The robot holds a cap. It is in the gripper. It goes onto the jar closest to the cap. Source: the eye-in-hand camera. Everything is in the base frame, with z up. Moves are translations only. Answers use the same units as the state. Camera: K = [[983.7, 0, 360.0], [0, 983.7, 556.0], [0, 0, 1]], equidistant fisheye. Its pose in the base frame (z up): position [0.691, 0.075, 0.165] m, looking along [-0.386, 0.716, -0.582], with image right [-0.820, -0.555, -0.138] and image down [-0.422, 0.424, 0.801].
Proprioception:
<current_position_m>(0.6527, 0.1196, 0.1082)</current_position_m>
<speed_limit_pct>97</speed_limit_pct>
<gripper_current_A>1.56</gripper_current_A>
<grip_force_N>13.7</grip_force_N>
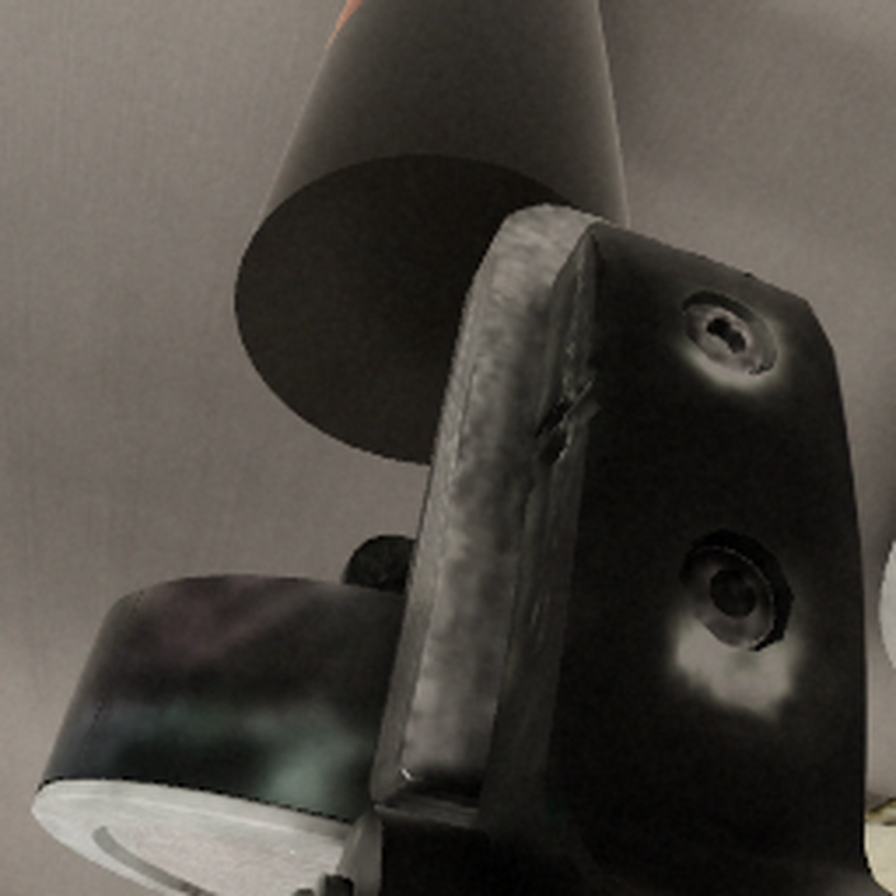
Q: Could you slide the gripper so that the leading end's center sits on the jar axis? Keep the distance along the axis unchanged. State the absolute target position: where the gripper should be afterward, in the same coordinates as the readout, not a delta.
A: (0.6511, 0.1227, 0.1082)
